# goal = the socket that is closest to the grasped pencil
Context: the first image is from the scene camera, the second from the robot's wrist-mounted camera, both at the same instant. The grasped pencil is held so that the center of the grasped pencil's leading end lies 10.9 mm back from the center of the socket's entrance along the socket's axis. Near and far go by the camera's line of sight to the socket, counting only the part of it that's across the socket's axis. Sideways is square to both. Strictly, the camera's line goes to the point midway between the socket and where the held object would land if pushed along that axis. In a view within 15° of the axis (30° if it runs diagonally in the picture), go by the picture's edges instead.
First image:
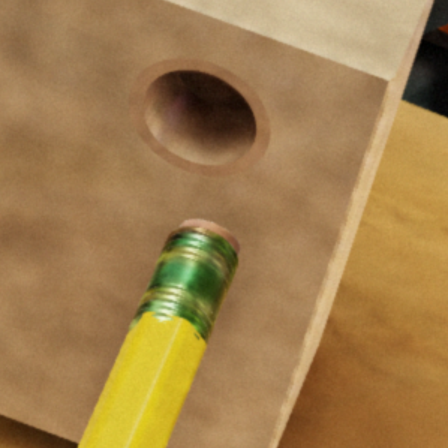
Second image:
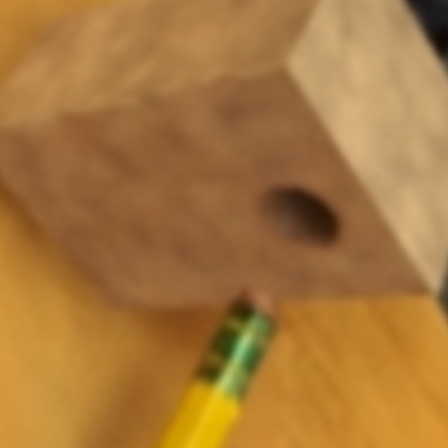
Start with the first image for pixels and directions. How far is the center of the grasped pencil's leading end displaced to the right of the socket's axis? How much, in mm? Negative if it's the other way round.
7.3
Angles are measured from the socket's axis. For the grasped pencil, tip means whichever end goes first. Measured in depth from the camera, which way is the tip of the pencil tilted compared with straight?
Toward the camera
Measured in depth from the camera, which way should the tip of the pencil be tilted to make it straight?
Away from the camera
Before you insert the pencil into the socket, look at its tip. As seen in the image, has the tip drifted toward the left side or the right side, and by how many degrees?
The left side, 2.0 degrees
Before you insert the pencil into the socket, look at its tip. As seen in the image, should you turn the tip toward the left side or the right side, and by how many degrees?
The right side, 2.0 degrees
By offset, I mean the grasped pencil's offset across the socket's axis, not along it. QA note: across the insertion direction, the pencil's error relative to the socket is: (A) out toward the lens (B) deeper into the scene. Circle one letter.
B
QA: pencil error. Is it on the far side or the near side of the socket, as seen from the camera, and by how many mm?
Far side, 5.6 mm
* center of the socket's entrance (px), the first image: (199, 117)
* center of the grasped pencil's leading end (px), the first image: (212, 232)
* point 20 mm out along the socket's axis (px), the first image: (148, 216)
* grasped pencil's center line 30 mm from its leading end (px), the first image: (136, 412)
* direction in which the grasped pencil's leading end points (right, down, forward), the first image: [0.26, -0.64, 0.73]
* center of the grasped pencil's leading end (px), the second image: (262, 298)
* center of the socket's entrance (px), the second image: (299, 217)
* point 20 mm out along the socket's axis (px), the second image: (255, 314)
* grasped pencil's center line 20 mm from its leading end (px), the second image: (209, 402)
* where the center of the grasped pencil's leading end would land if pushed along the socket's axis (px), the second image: (285, 247)
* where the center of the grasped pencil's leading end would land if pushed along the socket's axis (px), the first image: (238, 178)
